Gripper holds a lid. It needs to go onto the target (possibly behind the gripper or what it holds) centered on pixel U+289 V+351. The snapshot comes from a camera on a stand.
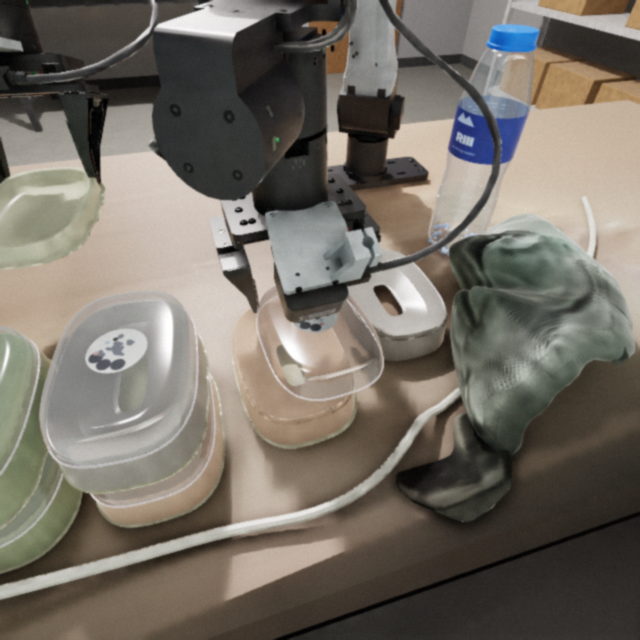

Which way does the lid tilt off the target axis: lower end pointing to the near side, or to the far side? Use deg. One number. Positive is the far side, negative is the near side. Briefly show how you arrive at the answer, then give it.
Lower end at [316, 336]
20 mm back along its center line: [315, 319]
If it were straight, that would be at [316, 320]
The difference has a component of 1.3 px to the far side
At about 0.85 px/mm, that's 1.3 / 0.85 = 1.5 mm
Its tail end leans asin(1.5 / 20) = 4° that way, so its lower end points to the near side
Final answer: -4
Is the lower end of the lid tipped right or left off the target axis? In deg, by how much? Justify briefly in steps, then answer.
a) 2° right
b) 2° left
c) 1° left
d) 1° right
Lower end at [316, 336]
20 mm back along its center line: [315, 319]
If it were straight, that would be at [316, 320]
The difference has a component of 0.9 px left
At about 1.19 px/mm, that's 0.9 / 1.19 = 0.8 mm
Its tail end leans asin(0.8 / 20) = 2° that way, so its lower end points right
Final answer: a
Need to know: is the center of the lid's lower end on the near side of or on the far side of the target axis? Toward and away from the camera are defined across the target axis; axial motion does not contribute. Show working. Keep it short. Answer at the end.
Lower end at [316, 336], target at [289, 351]
Gap along the axis ≈ 9.6 mm
Pushed straight on, it lands at [316, 343]
Its miss has a component of 6.4 px to the far side
Scale that way ≈ 0.86 px/mm
Offset = 6.4 / 0.86 = 7.4 mm
Final answer: Far side
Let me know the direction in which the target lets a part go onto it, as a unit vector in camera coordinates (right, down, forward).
[-0.01, 0.70, 0.71]
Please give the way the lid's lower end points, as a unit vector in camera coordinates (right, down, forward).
[0.03, 0.75, 0.66]
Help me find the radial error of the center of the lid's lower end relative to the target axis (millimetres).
24.5 mm
